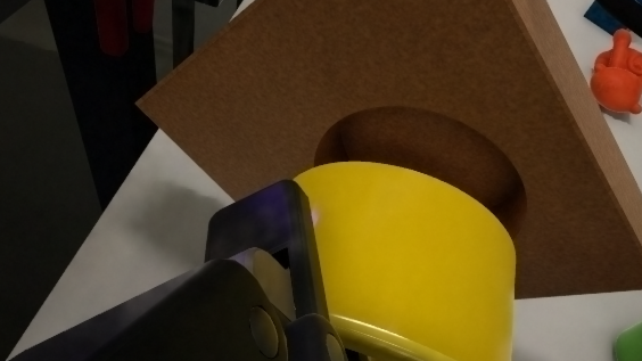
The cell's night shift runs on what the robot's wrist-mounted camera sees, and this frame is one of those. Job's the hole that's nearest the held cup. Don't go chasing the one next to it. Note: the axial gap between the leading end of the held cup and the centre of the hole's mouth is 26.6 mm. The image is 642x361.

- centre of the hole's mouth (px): (412, 195)
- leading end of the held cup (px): (393, 233)
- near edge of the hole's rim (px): (442, 114)
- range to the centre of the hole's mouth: 16.0 cm
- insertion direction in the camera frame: [0.34, -0.65, 0.68]
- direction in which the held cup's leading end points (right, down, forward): [0.30, -0.74, 0.60]
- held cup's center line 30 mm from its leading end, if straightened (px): (360, 322)
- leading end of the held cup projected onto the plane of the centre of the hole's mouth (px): (415, 174)

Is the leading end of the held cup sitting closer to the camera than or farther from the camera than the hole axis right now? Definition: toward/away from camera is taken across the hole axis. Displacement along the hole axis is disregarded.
closer

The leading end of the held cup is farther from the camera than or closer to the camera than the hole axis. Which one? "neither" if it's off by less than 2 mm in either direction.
closer

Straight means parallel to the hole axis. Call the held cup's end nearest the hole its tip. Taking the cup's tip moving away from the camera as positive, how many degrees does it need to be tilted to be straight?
7°

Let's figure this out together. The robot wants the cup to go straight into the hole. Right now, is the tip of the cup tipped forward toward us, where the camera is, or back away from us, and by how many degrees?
Forward toward us, 7 degrees.

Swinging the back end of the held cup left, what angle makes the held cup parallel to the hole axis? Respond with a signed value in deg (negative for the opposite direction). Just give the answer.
4
